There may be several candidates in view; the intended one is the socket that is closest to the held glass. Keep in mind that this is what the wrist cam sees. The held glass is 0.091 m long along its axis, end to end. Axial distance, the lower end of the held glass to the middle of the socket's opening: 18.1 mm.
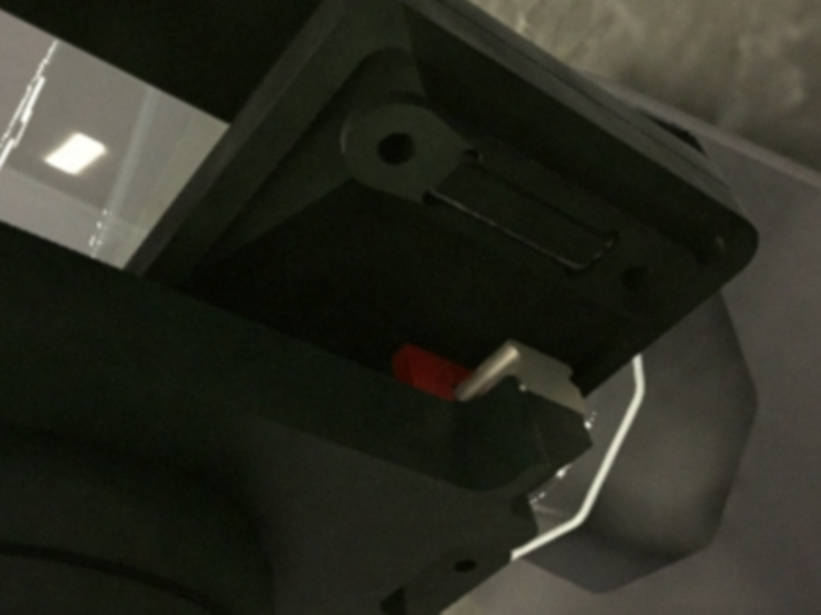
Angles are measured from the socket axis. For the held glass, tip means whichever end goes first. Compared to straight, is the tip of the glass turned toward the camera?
Yes

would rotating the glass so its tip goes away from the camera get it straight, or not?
yes

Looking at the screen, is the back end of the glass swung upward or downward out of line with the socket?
upward

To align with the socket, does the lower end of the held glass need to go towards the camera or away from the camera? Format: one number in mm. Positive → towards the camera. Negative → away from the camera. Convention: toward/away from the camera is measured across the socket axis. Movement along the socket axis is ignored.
0.7

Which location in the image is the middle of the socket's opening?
[573, 390]

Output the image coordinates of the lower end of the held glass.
[507, 389]

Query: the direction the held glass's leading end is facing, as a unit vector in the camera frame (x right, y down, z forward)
[0.80, 0.36, 0.48]

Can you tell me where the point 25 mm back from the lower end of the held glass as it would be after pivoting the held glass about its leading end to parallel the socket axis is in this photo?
[406, 389]

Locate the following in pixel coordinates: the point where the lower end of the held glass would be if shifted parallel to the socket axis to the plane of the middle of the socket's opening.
[570, 389]
